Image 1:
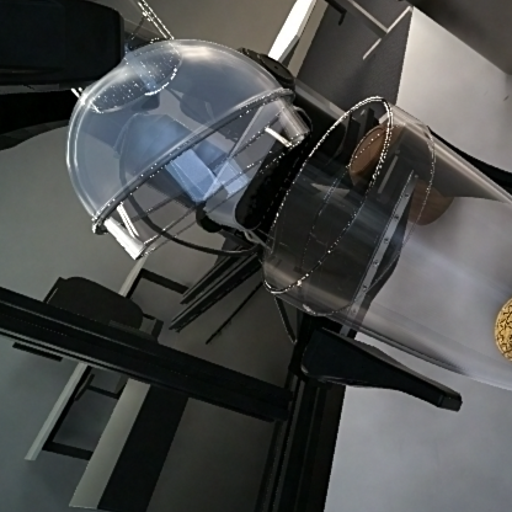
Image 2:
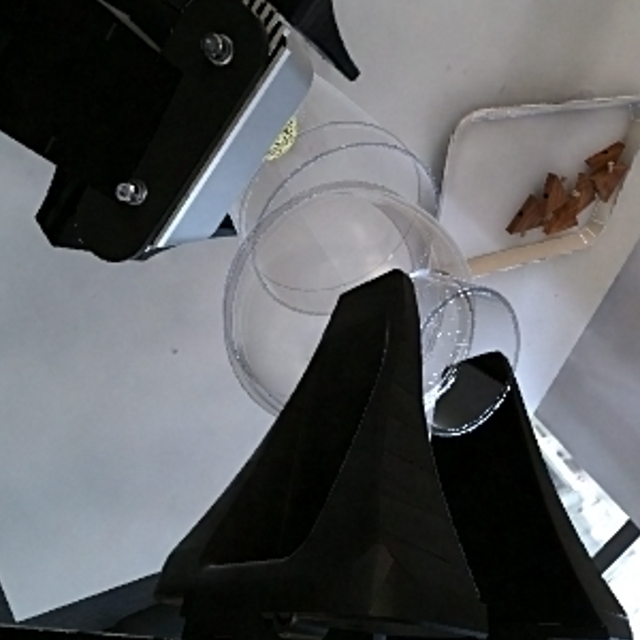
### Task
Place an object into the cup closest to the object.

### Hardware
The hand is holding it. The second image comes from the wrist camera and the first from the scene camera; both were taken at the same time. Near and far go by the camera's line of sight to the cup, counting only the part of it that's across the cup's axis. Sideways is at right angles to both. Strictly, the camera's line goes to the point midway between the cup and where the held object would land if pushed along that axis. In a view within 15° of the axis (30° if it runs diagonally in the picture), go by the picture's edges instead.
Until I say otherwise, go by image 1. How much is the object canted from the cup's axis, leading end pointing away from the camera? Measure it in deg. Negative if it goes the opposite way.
-13
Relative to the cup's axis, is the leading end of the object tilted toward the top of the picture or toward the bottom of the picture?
Down
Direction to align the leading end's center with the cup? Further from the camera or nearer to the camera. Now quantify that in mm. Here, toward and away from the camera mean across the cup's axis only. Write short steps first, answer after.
Image 1: leading end at (228, 193), cup at (319, 189)
Image 2: leading end at (330, 298), cup at (353, 238)
Let g be the gap along the axis, d the offset away from image 1's camera, and s the offset downward in image 1
s ≈ 18.5 mm
In image 1 it looks 29.0 mm out along the axis: 0.95 g + 0.3 d - 0.02 s = 29.0
In image 2 it looks 12.6 mm out along the axis: 0.67 g - 0.73 d + 0.15 s = 12.6
Solving: g = 27.3 mm, d = 11.6 mm
So: Nearer, 11.6 mm
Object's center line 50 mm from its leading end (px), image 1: (142, 85)
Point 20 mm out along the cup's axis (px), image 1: (275, 163)
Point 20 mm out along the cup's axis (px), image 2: (374, 265)
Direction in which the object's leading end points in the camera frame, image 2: [-0.58, -0.18, 0.79]
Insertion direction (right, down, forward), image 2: [-0.46, -0.59, 0.67]
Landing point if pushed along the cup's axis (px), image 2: (305, 257)
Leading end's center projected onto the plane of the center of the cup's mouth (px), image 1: (288, 225)
